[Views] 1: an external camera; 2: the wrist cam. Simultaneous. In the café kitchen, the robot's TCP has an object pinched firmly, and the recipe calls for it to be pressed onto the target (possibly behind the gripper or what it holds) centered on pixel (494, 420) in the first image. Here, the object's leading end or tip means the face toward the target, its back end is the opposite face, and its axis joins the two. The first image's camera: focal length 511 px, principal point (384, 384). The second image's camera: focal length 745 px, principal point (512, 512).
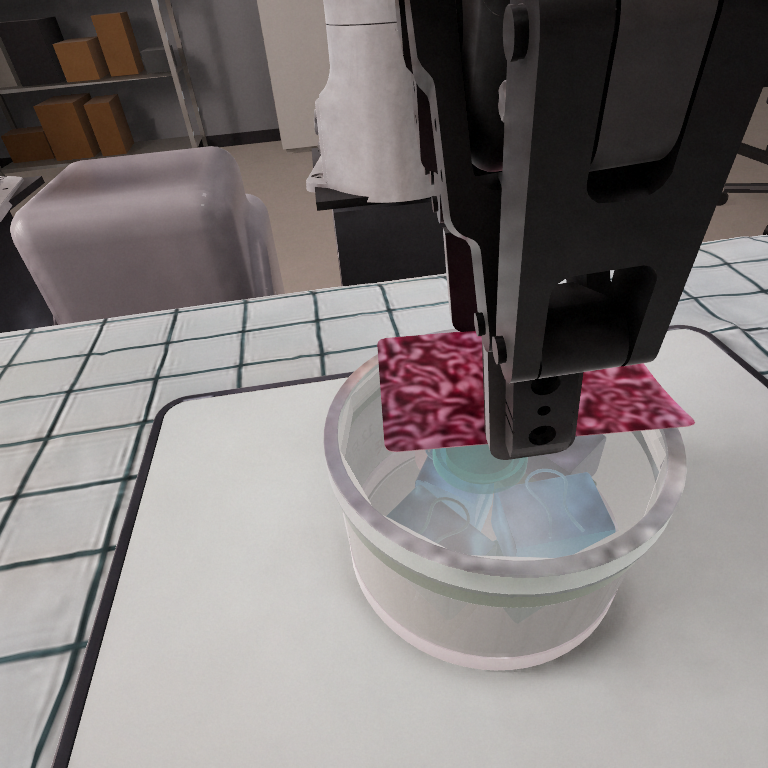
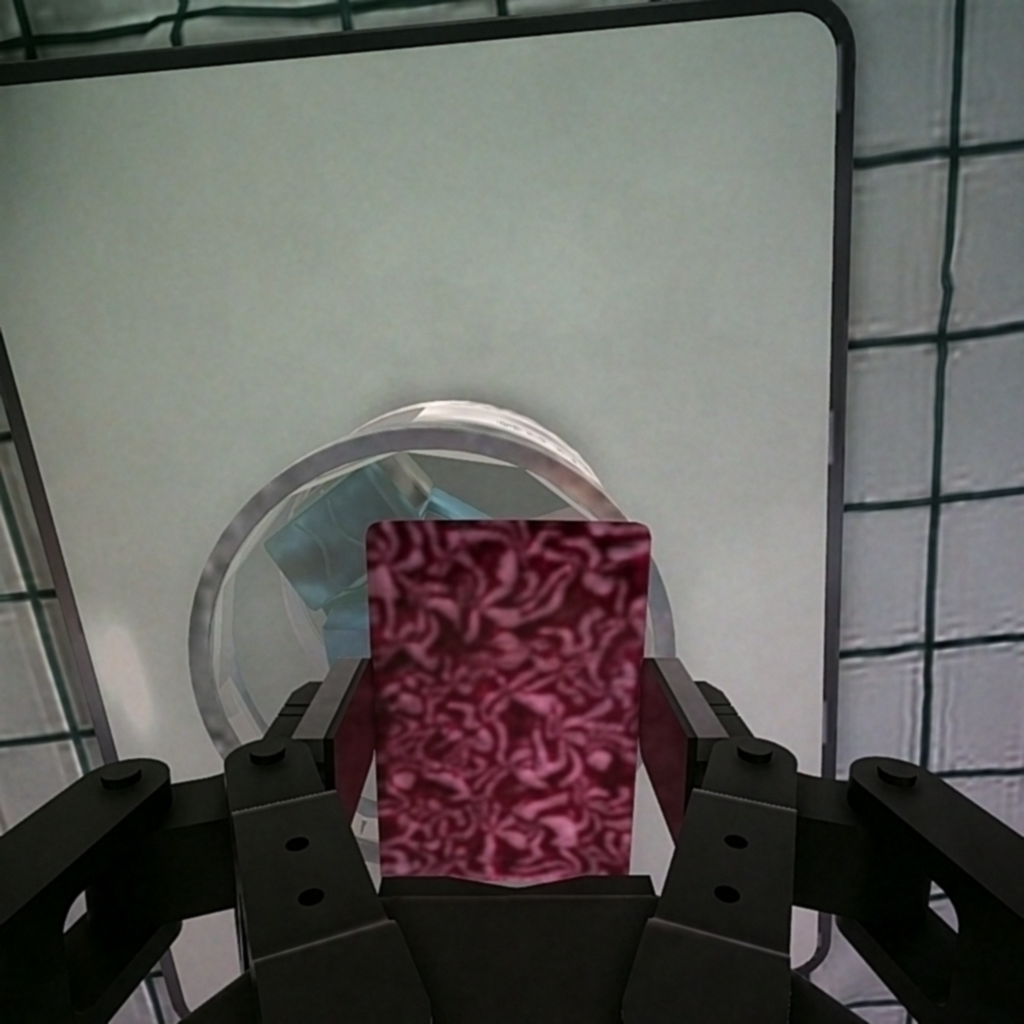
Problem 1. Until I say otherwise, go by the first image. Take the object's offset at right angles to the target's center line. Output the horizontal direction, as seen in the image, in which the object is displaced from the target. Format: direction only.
right

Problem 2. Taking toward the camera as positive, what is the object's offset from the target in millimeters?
-17 mm

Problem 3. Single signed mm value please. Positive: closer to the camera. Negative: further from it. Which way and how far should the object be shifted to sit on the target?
17

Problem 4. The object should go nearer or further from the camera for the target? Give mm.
Nearer, 17 mm.
